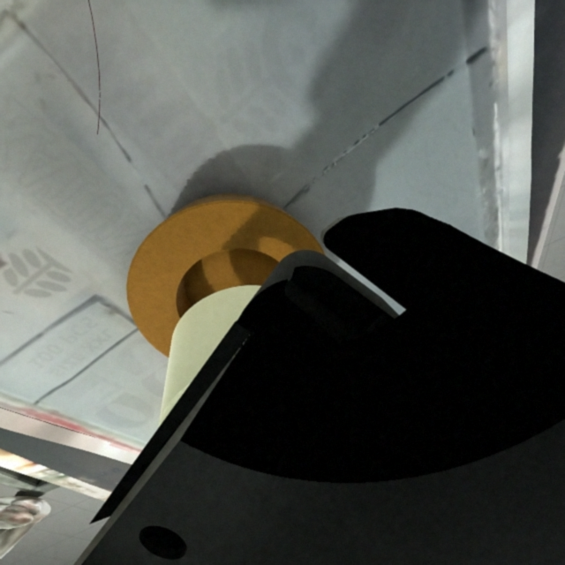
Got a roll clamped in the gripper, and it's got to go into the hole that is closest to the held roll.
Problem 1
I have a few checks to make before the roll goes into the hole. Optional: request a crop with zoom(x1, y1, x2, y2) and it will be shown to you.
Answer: zoom(140, 200, 400, 460)
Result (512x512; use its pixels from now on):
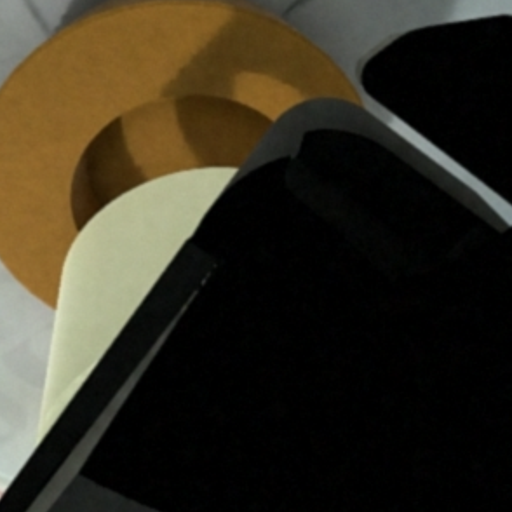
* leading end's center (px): (204, 274)
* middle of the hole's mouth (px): (196, 205)
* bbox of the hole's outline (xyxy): [70, 94, 307, 292]
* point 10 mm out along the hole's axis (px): (197, 220)
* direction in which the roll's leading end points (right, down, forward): [-0.30, -0.52, 0.80]
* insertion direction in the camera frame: [-0.20, -0.45, 0.87]
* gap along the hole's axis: 26.5 mm
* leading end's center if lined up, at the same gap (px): (199, 250)
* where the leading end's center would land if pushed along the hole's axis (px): (201, 228)

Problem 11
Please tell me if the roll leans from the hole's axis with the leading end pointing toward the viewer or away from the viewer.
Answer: toward

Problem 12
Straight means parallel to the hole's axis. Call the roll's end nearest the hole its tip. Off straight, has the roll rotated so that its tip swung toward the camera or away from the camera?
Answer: Toward the camera

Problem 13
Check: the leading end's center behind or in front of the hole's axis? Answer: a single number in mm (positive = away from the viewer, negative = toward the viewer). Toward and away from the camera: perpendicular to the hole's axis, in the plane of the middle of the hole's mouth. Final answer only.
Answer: 10.6

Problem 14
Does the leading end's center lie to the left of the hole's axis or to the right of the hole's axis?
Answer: right

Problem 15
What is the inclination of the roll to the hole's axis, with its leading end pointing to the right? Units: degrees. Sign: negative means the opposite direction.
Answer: -6
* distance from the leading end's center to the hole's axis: 10.7 mm
